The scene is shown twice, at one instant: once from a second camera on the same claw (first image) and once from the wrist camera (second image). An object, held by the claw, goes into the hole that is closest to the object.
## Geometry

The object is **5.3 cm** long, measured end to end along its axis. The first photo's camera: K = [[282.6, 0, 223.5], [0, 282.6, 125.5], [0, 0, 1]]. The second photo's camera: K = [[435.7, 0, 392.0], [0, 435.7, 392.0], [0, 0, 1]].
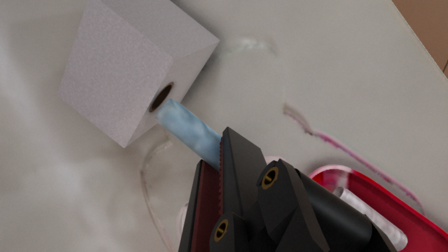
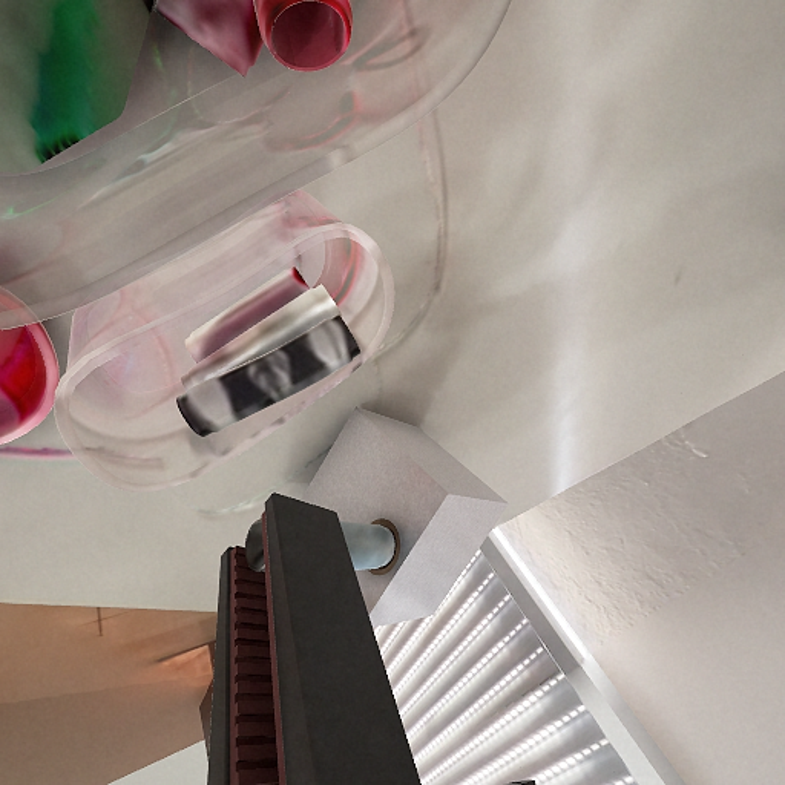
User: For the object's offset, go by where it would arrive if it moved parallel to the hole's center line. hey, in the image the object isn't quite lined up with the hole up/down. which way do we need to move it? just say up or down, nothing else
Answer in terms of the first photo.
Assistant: up

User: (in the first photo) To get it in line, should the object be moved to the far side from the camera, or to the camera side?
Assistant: To the far side from the camera, 1.0 mm.
